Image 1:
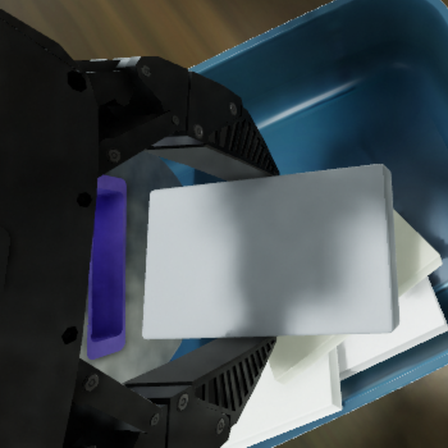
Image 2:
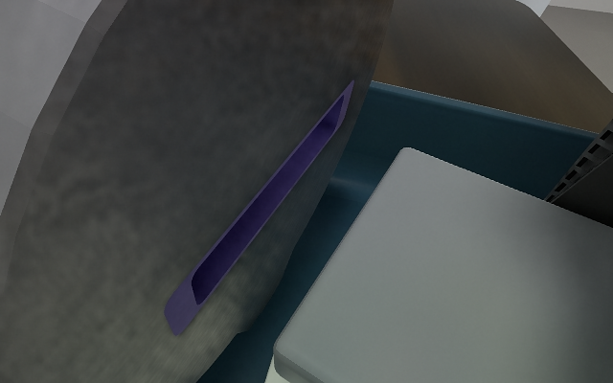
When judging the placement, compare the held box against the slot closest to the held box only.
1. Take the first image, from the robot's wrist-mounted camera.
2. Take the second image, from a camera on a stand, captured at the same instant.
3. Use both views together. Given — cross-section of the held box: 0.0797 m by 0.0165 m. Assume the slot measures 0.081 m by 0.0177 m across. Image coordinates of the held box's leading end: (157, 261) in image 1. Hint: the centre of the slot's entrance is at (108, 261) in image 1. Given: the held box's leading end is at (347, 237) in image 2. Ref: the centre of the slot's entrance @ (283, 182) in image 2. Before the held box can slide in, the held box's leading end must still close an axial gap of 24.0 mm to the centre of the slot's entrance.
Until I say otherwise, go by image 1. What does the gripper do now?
Swing the held box's tail end 3° up in the image and 6° away from the camera, pivoting on its leading end. Move the held box 3.4 mm up in the image and 5.0 mm towards the camera. Then guide it straight in.
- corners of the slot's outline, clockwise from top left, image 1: (94, 187), (123, 192), (122, 334), (90, 343)
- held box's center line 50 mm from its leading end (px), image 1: (236, 256)
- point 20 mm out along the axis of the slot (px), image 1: (142, 257)
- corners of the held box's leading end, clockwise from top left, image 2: (403, 143), (393, 175), (270, 369), (268, 347)
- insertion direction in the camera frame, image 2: [-0.87, -0.45, 0.20]
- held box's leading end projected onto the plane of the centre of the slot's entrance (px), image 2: (276, 200)
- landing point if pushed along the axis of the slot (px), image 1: (117, 266)

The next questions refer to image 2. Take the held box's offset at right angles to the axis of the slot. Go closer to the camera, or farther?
Closer.

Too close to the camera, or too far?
Too far.
